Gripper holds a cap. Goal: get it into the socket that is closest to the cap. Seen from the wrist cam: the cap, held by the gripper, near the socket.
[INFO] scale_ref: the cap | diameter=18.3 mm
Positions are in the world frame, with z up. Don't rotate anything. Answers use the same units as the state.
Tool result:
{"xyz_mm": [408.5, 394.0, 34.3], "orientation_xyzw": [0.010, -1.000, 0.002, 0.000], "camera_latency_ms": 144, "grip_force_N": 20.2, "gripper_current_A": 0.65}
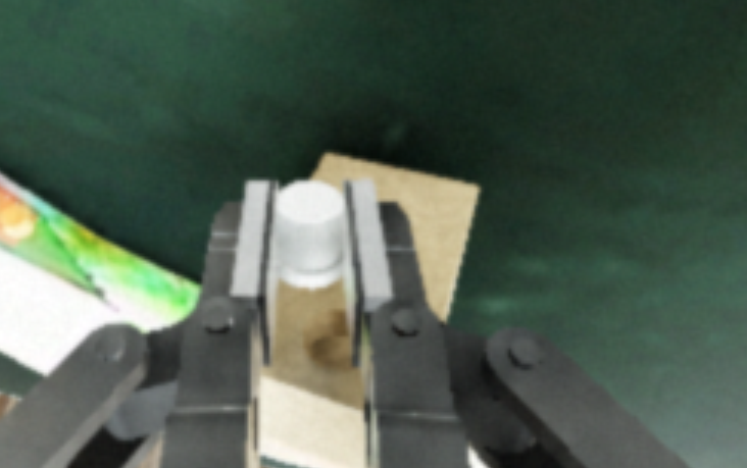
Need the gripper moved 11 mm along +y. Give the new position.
[408.5, 405.0, 34.3]
